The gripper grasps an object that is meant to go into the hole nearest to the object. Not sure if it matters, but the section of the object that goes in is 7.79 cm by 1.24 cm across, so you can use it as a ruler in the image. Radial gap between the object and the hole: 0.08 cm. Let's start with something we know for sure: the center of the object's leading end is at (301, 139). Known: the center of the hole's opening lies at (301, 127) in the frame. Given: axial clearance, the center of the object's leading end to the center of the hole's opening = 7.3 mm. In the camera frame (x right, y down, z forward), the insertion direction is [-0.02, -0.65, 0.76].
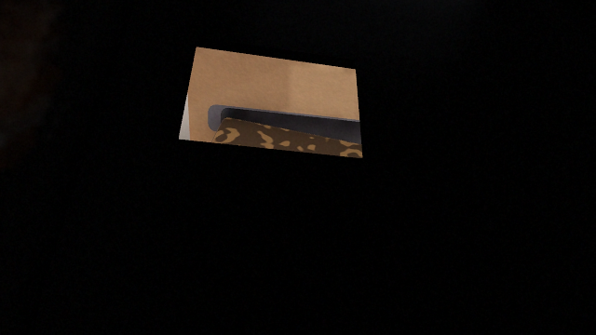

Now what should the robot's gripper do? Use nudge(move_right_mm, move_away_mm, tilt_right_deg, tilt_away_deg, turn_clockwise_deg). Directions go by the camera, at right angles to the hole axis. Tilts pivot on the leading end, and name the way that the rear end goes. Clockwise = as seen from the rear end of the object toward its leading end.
nudge(0.1, -2.0, 9, 0, 0)

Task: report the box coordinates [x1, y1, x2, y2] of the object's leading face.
[224, 114, 381, 163]

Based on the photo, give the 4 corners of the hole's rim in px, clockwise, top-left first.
(220, 106), (382, 124), (375, 146), (220, 130)

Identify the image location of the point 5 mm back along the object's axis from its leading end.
(300, 145)

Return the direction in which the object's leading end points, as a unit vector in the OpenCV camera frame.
[0.15, -0.65, 0.75]

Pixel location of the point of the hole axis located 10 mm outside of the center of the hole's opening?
(301, 139)

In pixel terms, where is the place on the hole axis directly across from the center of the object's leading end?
(301, 136)

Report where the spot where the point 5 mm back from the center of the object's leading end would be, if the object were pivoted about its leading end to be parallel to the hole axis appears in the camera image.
(301, 145)

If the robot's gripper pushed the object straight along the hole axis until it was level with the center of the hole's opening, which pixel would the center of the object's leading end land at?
(301, 130)
